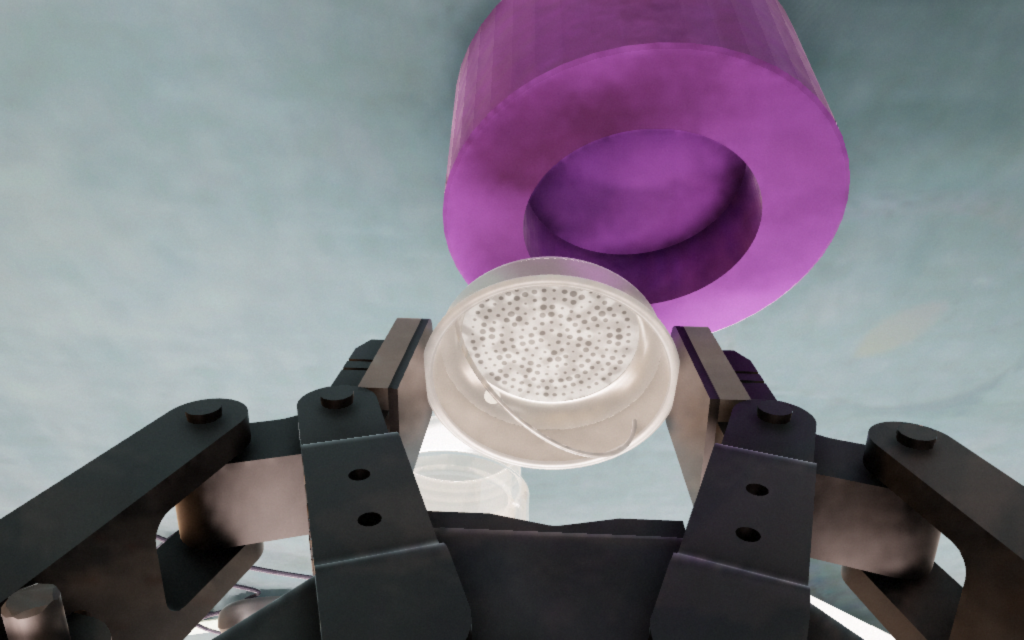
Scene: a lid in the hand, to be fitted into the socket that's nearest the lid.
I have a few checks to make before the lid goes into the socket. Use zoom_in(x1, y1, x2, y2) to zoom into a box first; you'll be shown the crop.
zoom_in(370, 0, 980, 610)
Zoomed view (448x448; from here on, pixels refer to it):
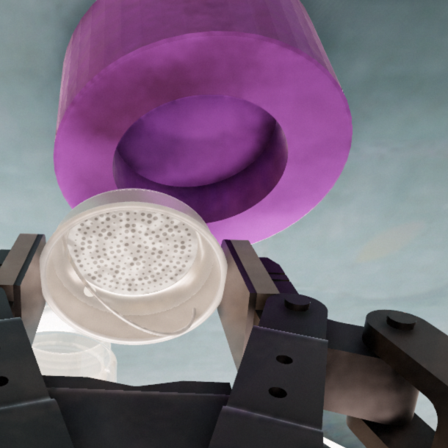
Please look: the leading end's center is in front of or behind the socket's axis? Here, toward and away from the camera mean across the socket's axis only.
Behind
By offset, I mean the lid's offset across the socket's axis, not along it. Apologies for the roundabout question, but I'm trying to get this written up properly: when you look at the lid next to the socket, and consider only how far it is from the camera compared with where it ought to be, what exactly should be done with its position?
Move it closer to the camera
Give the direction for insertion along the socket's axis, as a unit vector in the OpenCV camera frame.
[0.01, -0.76, 0.65]
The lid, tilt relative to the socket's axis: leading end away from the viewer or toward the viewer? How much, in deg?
12° away
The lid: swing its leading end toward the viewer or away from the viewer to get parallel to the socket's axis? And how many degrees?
12° toward
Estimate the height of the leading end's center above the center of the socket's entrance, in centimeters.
2.51
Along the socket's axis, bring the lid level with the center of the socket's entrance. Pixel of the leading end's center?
(130, 186)
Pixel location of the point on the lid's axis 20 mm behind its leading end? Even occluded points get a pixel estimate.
(131, 294)
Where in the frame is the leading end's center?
(132, 247)
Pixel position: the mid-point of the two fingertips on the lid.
(132, 273)
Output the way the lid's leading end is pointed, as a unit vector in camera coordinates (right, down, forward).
[0.04, -0.61, 0.79]
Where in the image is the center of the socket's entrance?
(198, 167)
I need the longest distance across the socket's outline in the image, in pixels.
177
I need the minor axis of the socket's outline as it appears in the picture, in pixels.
127
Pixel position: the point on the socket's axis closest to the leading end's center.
(207, 227)
